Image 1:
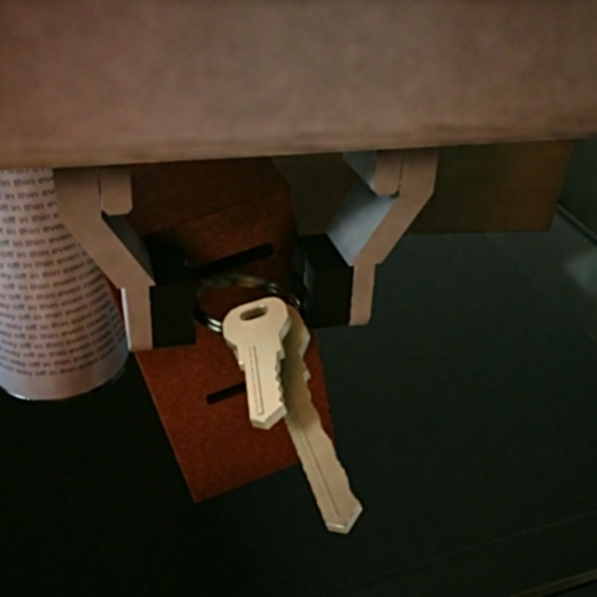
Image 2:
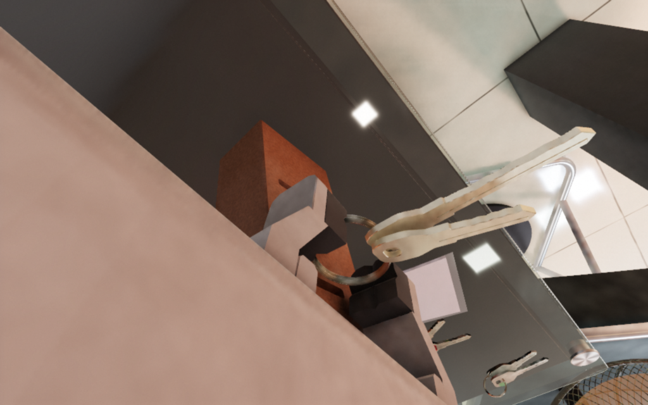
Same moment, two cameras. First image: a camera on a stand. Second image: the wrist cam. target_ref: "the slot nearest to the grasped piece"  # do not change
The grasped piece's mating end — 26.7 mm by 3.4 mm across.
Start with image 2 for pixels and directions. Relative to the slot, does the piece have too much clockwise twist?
Yes.

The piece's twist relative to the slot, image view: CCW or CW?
CW

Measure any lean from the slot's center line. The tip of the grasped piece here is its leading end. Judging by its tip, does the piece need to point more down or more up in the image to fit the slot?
down

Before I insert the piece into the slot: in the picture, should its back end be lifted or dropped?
Lifted

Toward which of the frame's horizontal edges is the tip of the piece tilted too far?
Toward the top edge

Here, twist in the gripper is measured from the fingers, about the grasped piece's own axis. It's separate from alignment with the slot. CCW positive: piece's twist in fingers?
-9°

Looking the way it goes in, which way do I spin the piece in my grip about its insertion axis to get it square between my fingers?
Counterclockwise

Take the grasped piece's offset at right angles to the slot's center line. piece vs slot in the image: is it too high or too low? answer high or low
high

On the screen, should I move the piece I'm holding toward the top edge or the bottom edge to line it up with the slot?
bottom

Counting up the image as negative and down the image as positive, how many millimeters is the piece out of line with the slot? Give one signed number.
-4.7 mm
